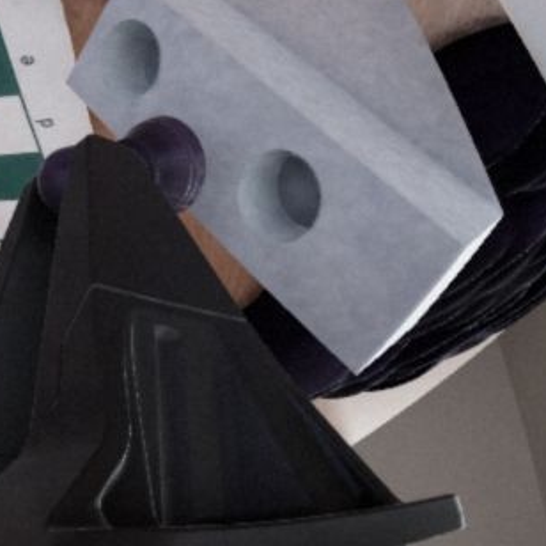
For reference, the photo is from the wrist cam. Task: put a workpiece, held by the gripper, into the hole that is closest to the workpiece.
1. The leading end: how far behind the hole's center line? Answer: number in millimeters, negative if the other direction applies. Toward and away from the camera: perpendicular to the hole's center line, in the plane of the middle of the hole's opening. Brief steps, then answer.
Leading end at (164, 165), hole at (277, 196)
Gap along the axis ≈ 26.5 mm
Pushed straight in, it lands at (236, 157)
Its miss has a component of 34.4 px away from the viewer
Scale that way ≈ 3.83 px/mm
Offset = 34.4 / 3.83 = 9.0 mm
=> 9.0
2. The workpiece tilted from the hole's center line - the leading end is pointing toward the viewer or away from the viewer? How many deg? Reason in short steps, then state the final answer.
Leading end at (164, 165)
30 mm back along its center line: (54, 184)
If it were straight, that would be at (52, 175)
The difference has a component of 0.5 px toward the viewer
At about 4.07 px/mm, that's 0.5 / 4.07 = 0.1 mm
Its rear end leans asin(0.1 / 30) = 0° that way
=> 0 deg
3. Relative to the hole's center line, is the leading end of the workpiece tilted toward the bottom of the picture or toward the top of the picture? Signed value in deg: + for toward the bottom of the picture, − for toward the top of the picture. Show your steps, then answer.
Leading end at (164, 165)
30 mm back along its center line: (54, 184)
If it were straight, that would be at (52, 175)
The difference has a component of 8.8 px toward the bottom of the picture
At about 5.92 px/mm, that's 8.8 / 5.92 = 1.5 mm
Its rear end leans asin(1.5 / 30) = 3° that way, so its leading end points toward the top of the picture
=> -3
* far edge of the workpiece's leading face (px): (127, 172)
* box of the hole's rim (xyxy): [237, 149, 320, 242]
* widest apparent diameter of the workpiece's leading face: 100 px
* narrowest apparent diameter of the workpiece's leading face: 80 px
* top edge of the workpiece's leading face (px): (155, 116)
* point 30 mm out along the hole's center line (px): (198, 214)
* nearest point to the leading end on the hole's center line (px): (209, 212)
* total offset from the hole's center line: 13.9 mm
